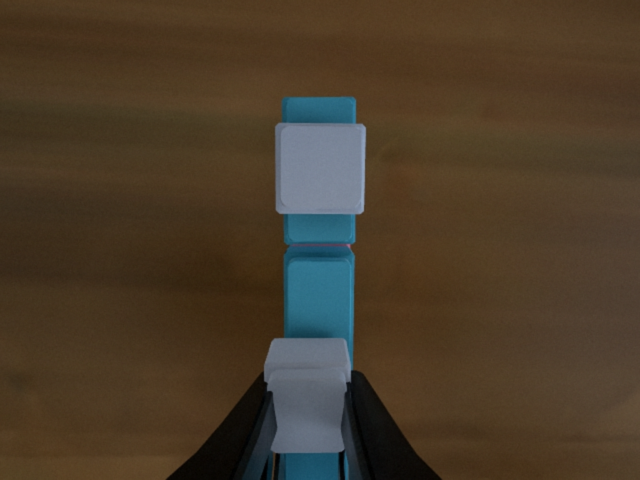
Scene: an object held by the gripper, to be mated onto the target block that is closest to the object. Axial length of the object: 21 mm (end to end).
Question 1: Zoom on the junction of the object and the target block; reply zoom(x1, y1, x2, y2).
zoom(70, 110, 440, 480)
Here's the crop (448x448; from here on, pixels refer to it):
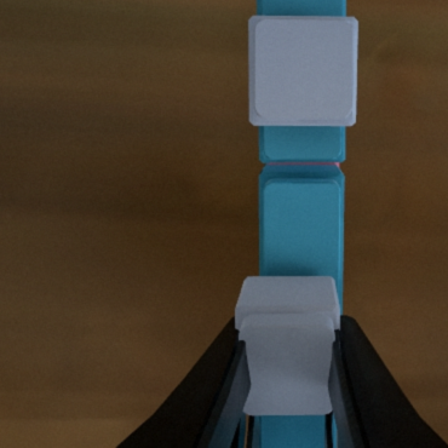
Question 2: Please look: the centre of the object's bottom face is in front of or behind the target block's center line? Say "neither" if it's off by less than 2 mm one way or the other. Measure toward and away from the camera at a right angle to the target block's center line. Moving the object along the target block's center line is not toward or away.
behind
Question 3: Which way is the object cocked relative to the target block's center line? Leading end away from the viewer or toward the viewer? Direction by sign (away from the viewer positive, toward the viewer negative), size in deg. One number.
-0.1
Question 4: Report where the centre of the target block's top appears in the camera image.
[301, 263]
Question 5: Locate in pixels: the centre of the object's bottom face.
[289, 318]
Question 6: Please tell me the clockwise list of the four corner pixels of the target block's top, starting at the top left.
[262, 181], [341, 181], [339, 342], [262, 342]
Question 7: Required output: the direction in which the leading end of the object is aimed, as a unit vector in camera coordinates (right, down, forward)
[0.00, -0.12, 0.99]
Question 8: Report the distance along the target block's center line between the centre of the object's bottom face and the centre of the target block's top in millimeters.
1.8 mm
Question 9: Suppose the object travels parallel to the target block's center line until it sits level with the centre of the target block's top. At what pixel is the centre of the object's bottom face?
[289, 315]
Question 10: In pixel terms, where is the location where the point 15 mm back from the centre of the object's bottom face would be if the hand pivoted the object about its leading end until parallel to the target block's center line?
[288, 354]
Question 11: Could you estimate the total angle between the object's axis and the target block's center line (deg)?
0.5
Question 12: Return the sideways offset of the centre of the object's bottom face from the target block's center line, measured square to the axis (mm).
12.4
